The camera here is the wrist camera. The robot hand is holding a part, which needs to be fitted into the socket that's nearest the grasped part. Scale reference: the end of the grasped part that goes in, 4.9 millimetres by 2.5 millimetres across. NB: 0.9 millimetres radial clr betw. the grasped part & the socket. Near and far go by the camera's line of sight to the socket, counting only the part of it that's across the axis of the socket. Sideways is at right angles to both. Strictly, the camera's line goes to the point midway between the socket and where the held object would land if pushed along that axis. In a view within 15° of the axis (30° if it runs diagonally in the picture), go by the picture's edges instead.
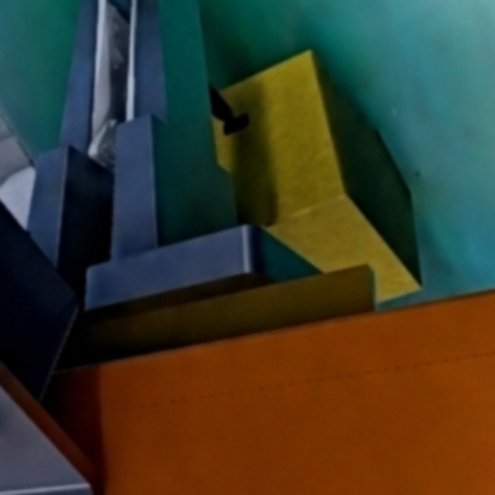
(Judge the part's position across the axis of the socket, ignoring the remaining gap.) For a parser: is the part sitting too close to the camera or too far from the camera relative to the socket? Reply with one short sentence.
It is too far from the camera.

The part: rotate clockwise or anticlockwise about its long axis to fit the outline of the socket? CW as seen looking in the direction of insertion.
anticlockwise

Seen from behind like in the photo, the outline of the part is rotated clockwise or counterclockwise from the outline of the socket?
clockwise

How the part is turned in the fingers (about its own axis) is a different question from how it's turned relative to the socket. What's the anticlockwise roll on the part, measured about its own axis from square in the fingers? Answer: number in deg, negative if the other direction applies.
-7

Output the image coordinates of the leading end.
[231, 122]

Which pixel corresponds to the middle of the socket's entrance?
[235, 124]

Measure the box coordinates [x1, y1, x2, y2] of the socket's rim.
[222, 112, 249, 136]

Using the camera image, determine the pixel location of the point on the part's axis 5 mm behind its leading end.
[220, 109]

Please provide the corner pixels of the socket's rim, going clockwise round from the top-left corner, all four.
[222, 123], [247, 112], [249, 125], [224, 136]

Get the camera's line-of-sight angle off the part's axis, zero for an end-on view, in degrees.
49°

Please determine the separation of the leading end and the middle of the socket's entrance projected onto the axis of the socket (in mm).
0.0 mm

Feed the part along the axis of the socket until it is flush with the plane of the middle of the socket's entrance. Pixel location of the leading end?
[231, 122]
